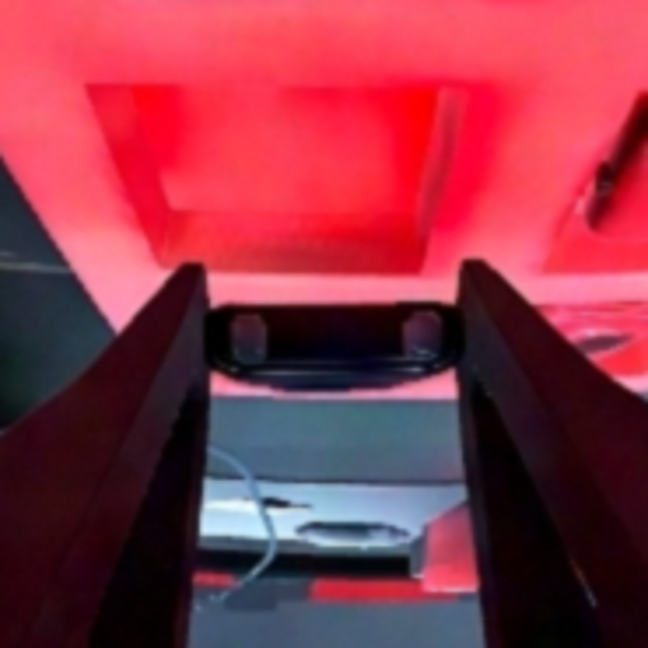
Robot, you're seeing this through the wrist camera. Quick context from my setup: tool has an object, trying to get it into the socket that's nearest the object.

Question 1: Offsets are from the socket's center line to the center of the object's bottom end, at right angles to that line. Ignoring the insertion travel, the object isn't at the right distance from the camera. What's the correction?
Bring it closer to the camera.

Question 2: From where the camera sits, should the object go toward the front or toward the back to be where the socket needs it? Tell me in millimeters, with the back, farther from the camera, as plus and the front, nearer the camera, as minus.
-4 mm

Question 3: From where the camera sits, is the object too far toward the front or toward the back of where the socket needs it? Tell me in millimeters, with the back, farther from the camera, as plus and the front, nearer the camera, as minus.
+4 mm

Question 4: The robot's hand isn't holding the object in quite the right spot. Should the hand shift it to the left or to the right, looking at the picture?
It should shift it to the left.

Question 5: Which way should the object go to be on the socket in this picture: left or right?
left

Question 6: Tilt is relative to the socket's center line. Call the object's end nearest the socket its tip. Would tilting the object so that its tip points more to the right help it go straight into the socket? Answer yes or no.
yes

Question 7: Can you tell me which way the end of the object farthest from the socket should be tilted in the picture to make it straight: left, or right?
Left

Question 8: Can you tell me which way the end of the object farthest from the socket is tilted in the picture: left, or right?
Right

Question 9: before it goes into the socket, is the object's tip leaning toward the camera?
yes

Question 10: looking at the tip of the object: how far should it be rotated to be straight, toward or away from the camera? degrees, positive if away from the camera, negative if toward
+13°
